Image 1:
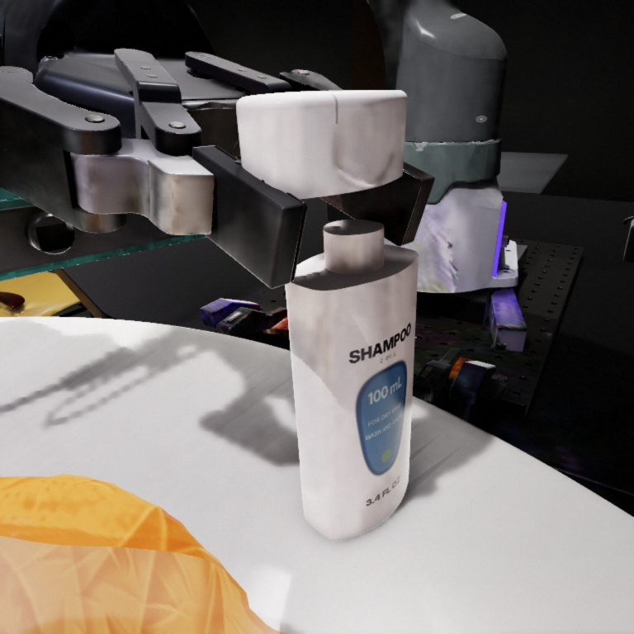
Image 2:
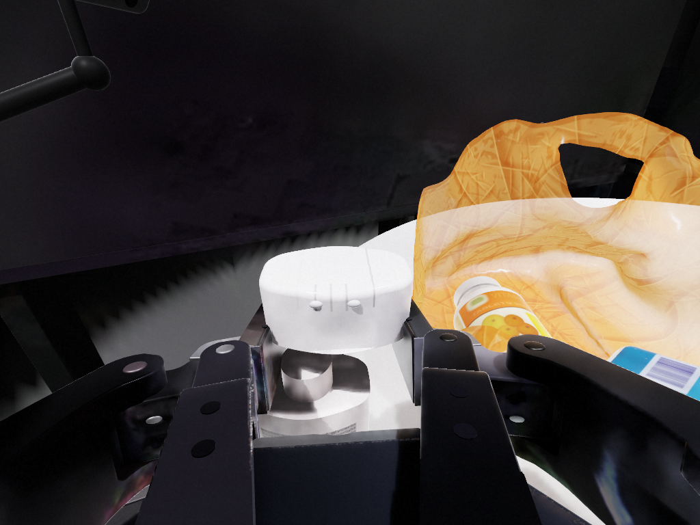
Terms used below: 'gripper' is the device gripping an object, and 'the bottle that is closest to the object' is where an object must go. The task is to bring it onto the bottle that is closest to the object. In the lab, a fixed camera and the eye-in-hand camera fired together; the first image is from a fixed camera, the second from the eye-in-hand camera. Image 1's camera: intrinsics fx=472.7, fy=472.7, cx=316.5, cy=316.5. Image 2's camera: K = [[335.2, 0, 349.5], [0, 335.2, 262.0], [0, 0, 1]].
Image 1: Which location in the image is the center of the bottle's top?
(353, 226)
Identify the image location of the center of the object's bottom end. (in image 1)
(327, 181)
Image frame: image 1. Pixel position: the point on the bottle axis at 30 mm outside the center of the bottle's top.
(351, 116)
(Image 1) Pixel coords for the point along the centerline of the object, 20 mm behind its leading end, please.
(326, 98)
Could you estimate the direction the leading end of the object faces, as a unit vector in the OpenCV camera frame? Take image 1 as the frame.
[0.02, 0.89, 0.45]
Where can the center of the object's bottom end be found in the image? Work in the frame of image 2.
(338, 321)
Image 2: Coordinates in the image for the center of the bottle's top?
(305, 359)
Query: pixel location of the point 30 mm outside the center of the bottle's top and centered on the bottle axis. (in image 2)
(298, 289)
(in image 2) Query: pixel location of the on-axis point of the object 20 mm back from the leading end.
(336, 269)
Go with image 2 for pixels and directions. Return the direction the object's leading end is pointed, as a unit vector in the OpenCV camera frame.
[0.00, 0.88, 0.47]
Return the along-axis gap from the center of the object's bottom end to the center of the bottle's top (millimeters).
15 mm
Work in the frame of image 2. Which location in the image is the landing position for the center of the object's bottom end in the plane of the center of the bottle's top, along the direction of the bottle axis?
(339, 353)
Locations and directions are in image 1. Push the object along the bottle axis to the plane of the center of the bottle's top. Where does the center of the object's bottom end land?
(329, 235)
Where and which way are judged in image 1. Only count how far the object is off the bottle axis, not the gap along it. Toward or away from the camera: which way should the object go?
Away from the camera
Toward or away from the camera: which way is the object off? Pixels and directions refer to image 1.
Toward the camera
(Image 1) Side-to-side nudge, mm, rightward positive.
7 mm
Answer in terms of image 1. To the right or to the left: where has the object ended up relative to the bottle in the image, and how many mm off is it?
To the left, 7 mm
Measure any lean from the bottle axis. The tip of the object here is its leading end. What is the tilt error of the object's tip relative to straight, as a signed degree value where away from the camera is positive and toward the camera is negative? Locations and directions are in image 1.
+2°
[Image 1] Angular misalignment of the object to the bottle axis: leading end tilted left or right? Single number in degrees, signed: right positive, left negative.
-2
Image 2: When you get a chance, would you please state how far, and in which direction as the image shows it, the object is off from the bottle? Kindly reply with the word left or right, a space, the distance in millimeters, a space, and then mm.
right 12 mm
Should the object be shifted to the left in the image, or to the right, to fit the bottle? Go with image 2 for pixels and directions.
It should be shifted to the left.
